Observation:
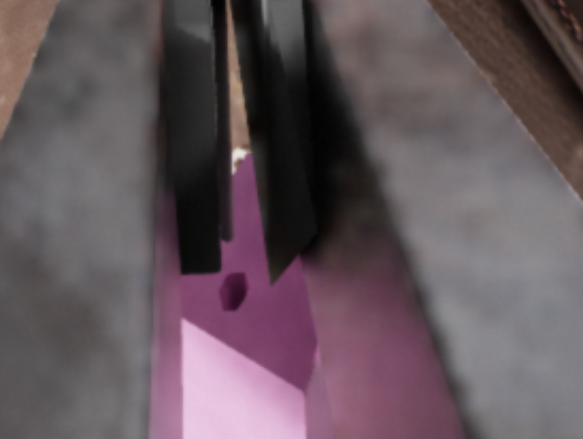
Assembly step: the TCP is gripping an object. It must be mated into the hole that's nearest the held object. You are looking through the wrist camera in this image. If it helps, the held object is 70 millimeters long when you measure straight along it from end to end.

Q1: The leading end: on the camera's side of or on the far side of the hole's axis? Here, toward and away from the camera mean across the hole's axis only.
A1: Camera's side
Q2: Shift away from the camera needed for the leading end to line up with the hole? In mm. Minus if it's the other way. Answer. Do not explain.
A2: +2
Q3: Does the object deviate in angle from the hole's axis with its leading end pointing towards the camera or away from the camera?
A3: Away
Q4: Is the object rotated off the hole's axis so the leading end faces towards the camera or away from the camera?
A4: Away
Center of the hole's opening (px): (233, 290)
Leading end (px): (230, 239)
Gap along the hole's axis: 10 mm
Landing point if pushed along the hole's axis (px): (233, 301)
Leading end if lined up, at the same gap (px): (229, 228)
